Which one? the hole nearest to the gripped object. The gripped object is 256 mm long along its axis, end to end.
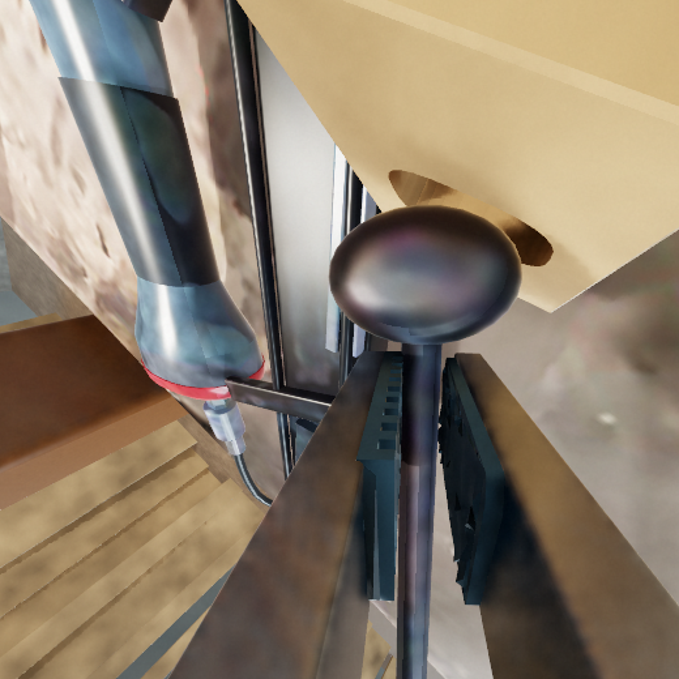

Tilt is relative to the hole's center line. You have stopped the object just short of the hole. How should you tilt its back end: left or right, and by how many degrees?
Left, 25.4°

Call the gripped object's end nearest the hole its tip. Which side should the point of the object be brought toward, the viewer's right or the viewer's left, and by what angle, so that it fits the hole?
The viewer's right, 25.4°

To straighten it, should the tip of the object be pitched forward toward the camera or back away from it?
The tip should be pitched forward toward the camera.

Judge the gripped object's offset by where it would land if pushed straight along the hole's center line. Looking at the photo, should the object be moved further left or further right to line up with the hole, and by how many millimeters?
Further right, 9.2 mm

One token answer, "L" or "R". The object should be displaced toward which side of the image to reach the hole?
R

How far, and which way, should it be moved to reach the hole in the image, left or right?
9.2 mm right

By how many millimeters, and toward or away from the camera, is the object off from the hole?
9.0 mm toward the camera.
